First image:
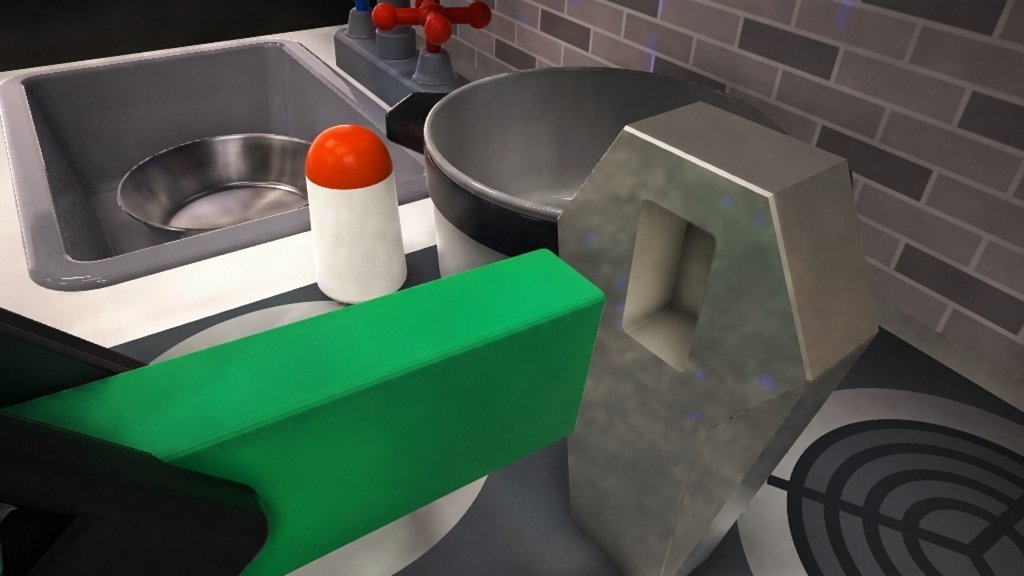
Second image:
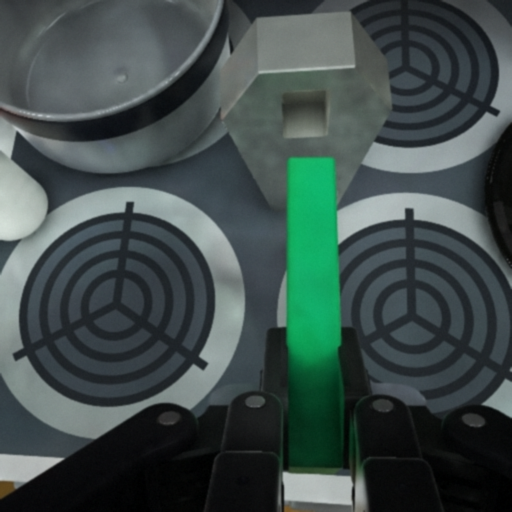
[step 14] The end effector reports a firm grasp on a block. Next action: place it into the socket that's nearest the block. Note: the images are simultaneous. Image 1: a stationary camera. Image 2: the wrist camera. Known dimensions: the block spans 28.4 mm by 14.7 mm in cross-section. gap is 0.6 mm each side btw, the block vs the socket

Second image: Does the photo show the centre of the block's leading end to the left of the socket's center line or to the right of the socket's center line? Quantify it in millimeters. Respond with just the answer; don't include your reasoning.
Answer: 0.0 mm
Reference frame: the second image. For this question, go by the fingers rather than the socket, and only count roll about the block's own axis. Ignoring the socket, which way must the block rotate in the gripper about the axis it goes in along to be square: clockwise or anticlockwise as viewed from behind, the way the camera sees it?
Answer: anticlockwise
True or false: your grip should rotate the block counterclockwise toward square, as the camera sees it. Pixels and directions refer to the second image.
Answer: True
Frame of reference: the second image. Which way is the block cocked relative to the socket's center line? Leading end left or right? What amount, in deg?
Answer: Right, 2°
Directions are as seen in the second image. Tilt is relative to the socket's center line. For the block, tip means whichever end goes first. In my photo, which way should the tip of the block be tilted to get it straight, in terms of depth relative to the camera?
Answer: Toward the camera
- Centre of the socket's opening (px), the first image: (664, 288)
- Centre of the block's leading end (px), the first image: (562, 341)
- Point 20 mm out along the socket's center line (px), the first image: (580, 331)
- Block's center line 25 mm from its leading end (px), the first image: (425, 396)
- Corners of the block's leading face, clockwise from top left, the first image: (546, 243), (611, 293), (577, 434), (524, 380)
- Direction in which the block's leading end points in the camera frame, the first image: [0.80, -0.26, 0.53]
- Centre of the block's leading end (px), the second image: (309, 179)
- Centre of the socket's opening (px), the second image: (305, 115)
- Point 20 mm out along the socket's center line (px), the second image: (308, 168)
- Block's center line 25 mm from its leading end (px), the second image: (310, 249)
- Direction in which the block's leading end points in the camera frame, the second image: [0.02, -0.92, 0.39]
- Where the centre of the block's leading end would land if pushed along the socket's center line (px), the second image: (305, 115)
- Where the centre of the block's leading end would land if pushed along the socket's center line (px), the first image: (663, 289)
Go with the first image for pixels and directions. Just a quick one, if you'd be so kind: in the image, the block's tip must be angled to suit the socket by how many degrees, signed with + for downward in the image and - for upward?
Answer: -5°
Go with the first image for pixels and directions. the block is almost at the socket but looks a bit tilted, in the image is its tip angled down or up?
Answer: its tip is angled down.
